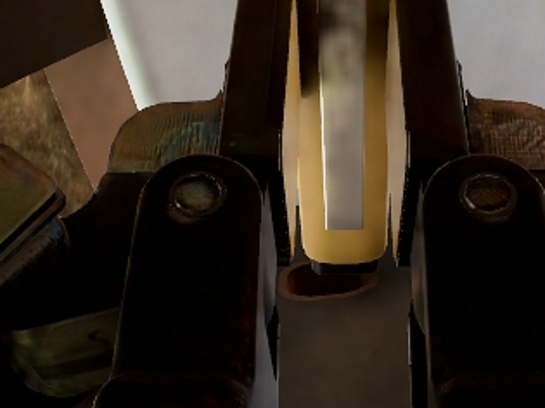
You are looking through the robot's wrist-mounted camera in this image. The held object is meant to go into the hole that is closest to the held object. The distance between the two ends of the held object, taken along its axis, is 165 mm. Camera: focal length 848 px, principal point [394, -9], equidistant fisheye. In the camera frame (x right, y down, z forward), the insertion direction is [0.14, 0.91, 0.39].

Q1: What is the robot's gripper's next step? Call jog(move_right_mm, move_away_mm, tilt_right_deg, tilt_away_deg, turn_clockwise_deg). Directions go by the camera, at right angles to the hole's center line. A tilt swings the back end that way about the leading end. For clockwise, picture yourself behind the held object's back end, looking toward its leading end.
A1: jog(-3.6, 1.3, -7, 14, 0)
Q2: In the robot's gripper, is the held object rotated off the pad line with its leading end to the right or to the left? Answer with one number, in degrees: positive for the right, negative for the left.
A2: 0
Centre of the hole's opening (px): [328, 277]
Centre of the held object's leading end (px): [345, 262]
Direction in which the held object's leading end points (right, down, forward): [-0.03, 0.82, 0.58]
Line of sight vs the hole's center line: 49 degrees
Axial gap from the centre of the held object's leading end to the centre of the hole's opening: 3.8 mm
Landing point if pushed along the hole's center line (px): [348, 277]
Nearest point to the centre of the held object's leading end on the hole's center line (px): [324, 262]
